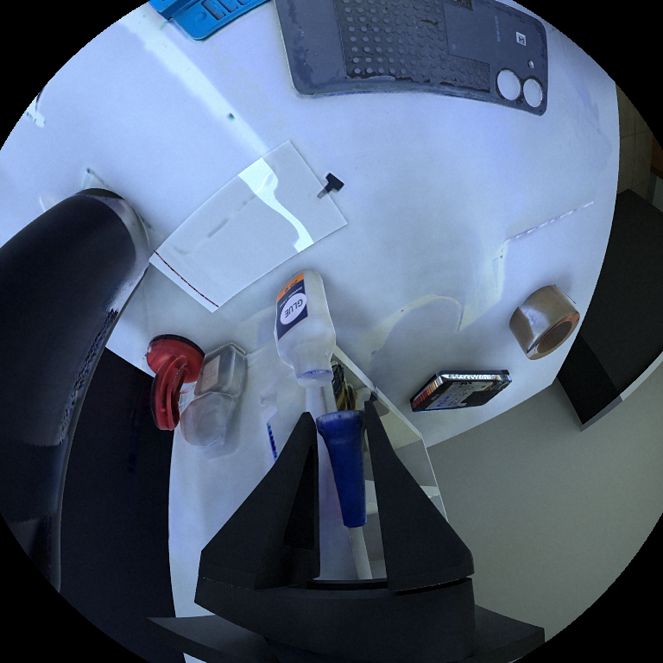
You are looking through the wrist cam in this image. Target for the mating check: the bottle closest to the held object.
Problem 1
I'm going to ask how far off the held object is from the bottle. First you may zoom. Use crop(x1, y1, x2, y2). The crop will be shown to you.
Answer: crop(180, 320, 440, 580)
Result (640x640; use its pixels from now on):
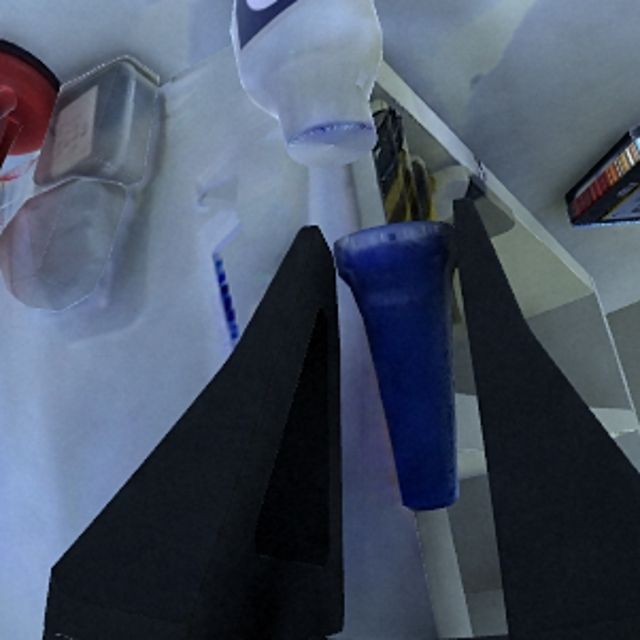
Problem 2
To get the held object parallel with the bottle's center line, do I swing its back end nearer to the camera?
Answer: Yes
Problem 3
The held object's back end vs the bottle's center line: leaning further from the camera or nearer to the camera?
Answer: Further
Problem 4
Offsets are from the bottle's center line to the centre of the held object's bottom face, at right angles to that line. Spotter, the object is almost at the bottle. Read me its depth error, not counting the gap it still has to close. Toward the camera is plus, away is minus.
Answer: -3.2 mm
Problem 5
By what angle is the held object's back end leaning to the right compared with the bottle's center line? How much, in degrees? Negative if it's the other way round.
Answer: -2
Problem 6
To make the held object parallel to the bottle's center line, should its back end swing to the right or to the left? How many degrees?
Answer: 2° right
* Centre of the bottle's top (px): [332, 145]
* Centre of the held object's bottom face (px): [394, 238]
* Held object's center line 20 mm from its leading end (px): [410, 344]
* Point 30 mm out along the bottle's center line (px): [354, 289]
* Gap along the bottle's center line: 2.02 cm
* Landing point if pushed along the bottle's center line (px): [376, 146]
